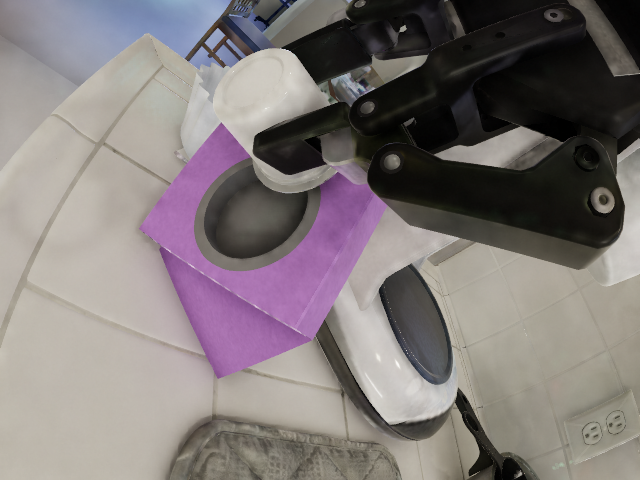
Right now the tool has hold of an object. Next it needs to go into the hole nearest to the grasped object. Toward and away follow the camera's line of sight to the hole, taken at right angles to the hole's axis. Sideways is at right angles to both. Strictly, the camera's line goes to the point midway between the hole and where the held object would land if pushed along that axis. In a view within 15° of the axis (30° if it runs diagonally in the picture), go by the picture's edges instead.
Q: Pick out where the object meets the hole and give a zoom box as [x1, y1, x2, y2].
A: [150, 0, 530, 380]
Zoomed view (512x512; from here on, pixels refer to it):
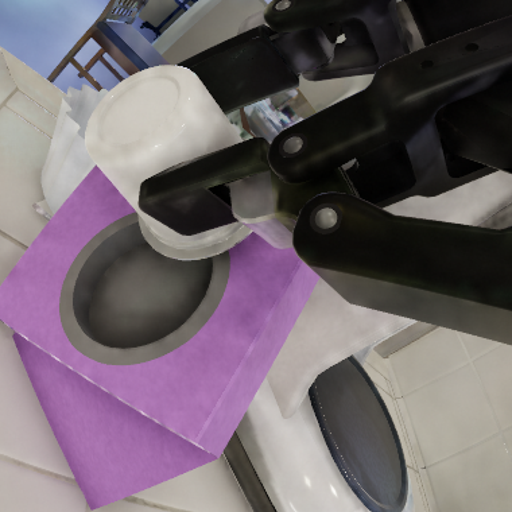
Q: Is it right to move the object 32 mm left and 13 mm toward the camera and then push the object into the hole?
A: No. Swing the object's tail end 10° right and 5° away from the camera, pivoting on its leading end. Then make that move, and guide it straight in.
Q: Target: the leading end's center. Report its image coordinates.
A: x=204, y=194
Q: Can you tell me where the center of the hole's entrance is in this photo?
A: x=138, y=278
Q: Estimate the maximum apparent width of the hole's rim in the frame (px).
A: 153 px
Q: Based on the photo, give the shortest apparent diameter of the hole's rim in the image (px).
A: 114 px
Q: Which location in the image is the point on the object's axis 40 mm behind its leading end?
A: x=145, y=118
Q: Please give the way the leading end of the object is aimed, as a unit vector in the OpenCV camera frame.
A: [0.35, 0.29, 0.89]
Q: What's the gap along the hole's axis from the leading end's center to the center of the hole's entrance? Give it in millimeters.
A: 6 mm
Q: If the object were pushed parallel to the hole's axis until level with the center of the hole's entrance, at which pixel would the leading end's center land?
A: x=208, y=205
